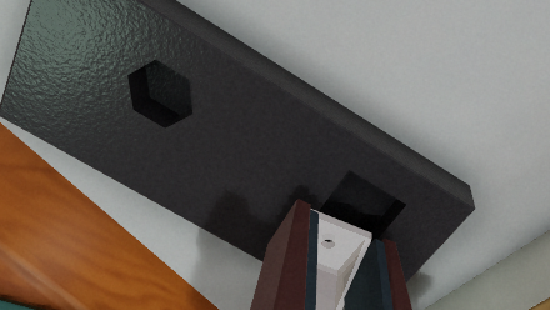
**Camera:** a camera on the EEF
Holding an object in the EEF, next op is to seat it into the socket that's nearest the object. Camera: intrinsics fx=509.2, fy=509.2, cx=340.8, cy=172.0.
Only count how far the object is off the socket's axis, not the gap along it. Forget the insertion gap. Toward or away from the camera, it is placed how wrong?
Too far away from the camera

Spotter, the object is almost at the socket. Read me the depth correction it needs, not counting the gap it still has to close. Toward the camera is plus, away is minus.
+8 mm

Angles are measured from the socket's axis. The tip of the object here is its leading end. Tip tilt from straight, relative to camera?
13° toward the camera.

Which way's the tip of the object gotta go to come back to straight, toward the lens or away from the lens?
Away

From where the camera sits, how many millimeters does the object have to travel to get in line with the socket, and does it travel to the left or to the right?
9 mm, to the right

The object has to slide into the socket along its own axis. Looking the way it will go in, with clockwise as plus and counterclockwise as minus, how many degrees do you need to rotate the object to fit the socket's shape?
+4°

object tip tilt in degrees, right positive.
-4

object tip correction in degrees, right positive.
4

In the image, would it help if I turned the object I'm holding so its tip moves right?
Yes
